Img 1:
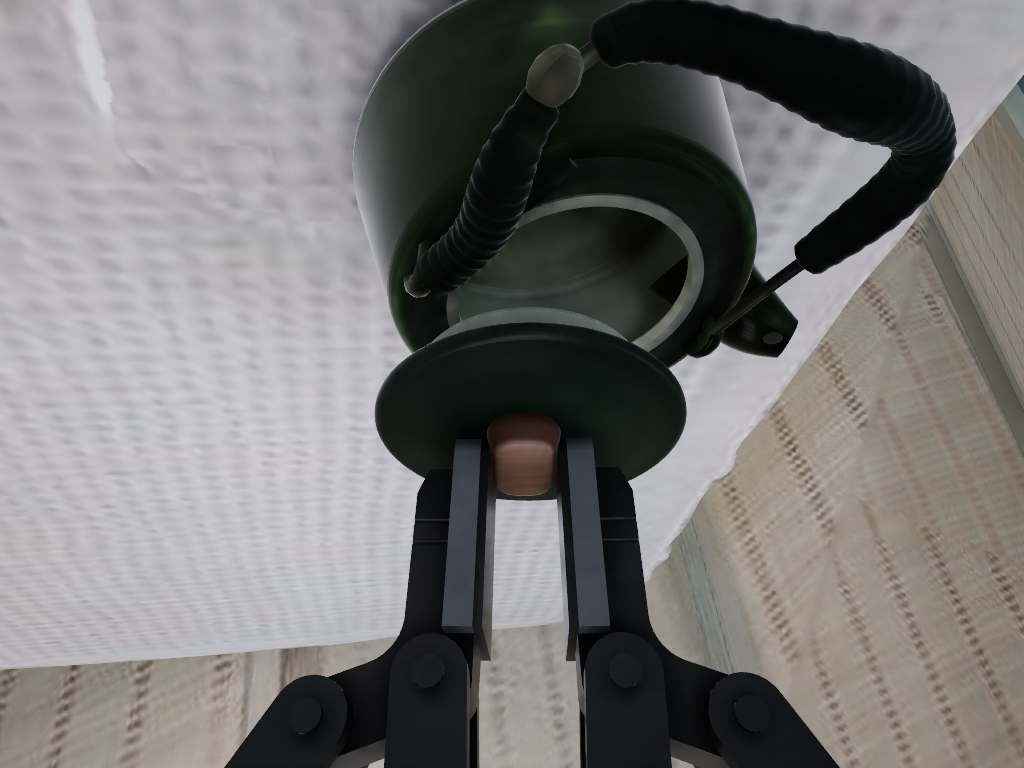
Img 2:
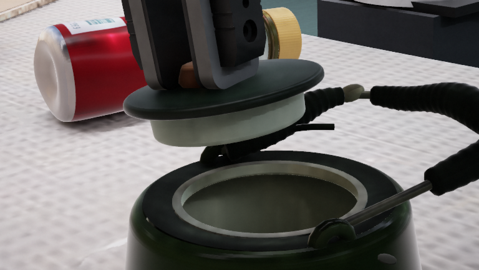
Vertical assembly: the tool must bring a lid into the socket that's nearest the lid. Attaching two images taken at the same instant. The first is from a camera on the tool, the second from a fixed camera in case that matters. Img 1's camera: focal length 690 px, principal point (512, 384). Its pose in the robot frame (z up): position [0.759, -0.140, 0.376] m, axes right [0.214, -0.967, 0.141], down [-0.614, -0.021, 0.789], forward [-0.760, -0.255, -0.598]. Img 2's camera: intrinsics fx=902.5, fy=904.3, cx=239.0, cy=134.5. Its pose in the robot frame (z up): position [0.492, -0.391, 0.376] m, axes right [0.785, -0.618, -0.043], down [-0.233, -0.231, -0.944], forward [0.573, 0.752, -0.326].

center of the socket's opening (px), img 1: (576, 302)
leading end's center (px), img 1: (529, 379)
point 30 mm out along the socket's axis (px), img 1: (605, 408)
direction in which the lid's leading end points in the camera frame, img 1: [0.01, -0.81, 0.59]
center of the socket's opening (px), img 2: (269, 194)
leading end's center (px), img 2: (230, 124)
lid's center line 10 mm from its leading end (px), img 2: (224, 93)
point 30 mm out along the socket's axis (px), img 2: (266, 100)
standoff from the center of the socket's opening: 20.1 mm
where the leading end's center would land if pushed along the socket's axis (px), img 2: (232, 185)
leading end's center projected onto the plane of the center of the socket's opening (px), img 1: (515, 310)

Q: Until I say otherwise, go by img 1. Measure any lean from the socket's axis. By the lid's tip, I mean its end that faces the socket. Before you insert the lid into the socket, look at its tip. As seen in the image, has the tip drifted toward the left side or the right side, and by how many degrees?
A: The right side, 9 degrees

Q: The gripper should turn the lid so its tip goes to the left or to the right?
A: So the tip goes to the left.
